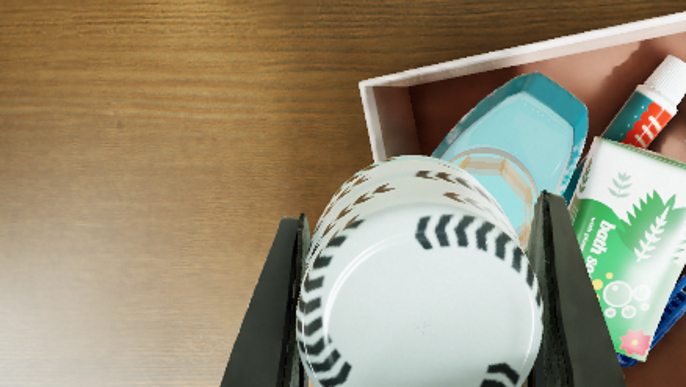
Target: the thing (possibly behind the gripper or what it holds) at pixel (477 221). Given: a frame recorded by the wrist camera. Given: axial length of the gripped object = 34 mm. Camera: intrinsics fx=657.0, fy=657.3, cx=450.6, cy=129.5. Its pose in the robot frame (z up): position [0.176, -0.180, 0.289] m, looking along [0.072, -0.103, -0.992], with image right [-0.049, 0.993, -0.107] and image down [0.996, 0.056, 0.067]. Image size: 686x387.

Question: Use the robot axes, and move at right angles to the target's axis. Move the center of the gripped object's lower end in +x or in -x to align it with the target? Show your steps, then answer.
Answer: Move right ≈ 8.8 mm, along [-0.05, 1.00, 0.00]
Move down in the image ≈ 3.6 mm, along [1.00, 0.05, 0.00]
x: 8.8 × -0.05 + 3.6 × 1.0 = 3.2 mm
Final answer: +x

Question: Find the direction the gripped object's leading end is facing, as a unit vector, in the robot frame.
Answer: [-0.05, -0.20, -0.98]

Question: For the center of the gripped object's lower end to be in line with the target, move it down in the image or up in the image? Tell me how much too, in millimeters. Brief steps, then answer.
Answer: Leading end at (411, 246), target at (477, 221)
Gap along the axis ≈ 39.0 mm
Pushed straight on, it lands at (439, 205)
Its miss has a component of 15.3 px up in the image
Scale that way ≈ 4.27 px/mm
Offset = 15.3 / 4.27 = 3.6 mm
Final answer: Down, 3.6 mm

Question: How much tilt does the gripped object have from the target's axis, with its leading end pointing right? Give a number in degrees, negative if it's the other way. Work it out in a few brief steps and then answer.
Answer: Leading end at (411, 246)
30 mm back along its center line: (420, 316)
If it were straight, that would be at (372, 303)
The difference has a component of 46.6 px right
At about 7.69 px/mm, that's 46.6 / 7.69 = 6.1 mm
Its rear end leans asin(6.1 / 30) = 12° that way, so its leading end points left
Final answer: -12

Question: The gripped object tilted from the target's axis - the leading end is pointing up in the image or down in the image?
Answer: Up

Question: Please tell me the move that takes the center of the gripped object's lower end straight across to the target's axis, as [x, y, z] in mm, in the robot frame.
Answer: [3.1, 9.0, 0.0]

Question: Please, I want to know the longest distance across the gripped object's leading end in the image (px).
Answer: 187 px

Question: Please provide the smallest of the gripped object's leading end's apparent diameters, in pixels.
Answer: 180 px

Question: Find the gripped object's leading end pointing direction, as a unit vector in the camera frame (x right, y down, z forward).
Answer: [-0.10, -0.12, 0.99]

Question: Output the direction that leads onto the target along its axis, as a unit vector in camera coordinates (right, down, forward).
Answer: [0.11, -0.07, 0.99]

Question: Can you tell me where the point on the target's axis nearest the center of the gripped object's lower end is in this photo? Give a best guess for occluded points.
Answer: (462, 268)
